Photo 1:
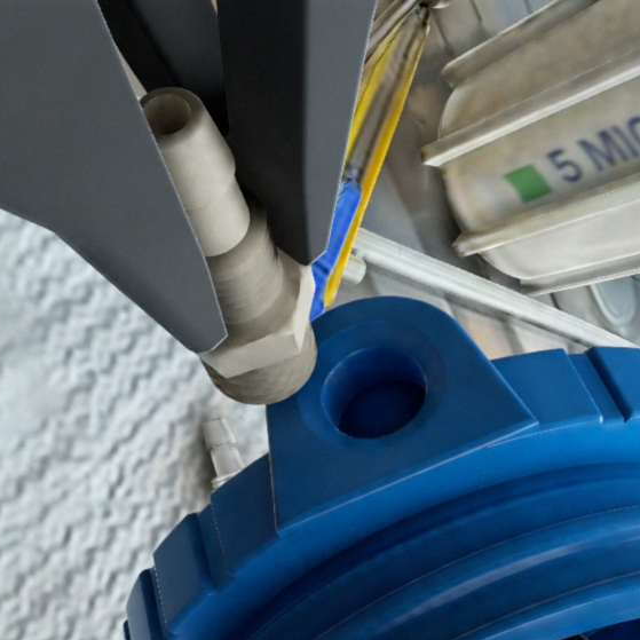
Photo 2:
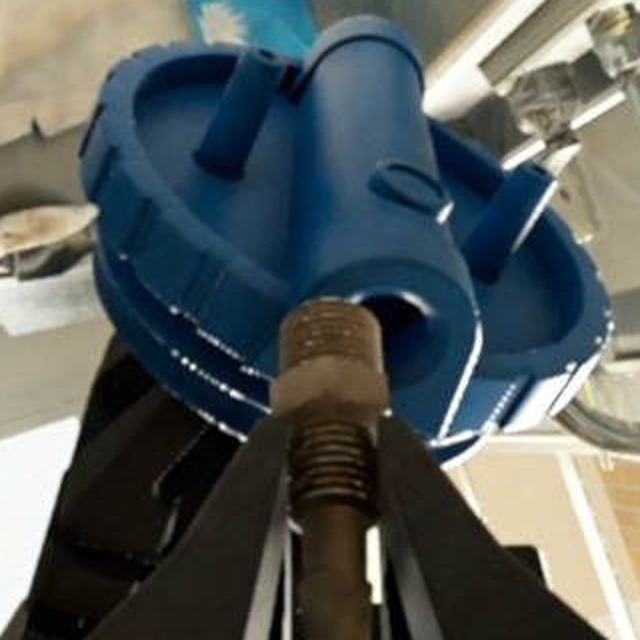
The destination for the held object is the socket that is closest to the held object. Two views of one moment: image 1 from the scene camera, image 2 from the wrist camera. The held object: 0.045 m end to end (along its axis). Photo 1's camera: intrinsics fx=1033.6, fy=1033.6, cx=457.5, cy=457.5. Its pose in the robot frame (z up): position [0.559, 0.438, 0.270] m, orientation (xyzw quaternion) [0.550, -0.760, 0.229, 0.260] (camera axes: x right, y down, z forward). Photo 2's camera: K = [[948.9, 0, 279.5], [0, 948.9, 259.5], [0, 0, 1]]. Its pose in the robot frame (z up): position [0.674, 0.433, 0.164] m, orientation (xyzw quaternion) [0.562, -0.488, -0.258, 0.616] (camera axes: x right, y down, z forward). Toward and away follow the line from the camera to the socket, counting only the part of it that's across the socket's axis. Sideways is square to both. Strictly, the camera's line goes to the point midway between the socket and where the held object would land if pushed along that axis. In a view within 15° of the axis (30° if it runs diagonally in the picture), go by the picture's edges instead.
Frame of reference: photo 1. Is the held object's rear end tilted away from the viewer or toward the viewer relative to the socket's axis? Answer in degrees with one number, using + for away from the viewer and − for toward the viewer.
-12
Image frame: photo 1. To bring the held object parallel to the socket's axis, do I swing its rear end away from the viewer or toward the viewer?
Away
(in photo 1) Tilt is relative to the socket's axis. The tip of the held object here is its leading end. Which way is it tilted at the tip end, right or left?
left
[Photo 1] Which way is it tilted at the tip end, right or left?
left
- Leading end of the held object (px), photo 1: (262,356)
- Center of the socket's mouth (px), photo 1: (370,383)
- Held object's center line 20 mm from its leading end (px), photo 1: (228,271)
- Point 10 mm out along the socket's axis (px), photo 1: (349,338)
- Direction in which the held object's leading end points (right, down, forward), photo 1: [0.00, 0.34, 0.94]
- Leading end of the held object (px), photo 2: (329,328)
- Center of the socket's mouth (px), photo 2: (384,340)
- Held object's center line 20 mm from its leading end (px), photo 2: (332,453)
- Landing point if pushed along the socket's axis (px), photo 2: (329,295)
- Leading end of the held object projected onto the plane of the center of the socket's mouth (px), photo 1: (283,391)
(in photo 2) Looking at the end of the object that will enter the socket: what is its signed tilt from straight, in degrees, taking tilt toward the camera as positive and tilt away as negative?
13°
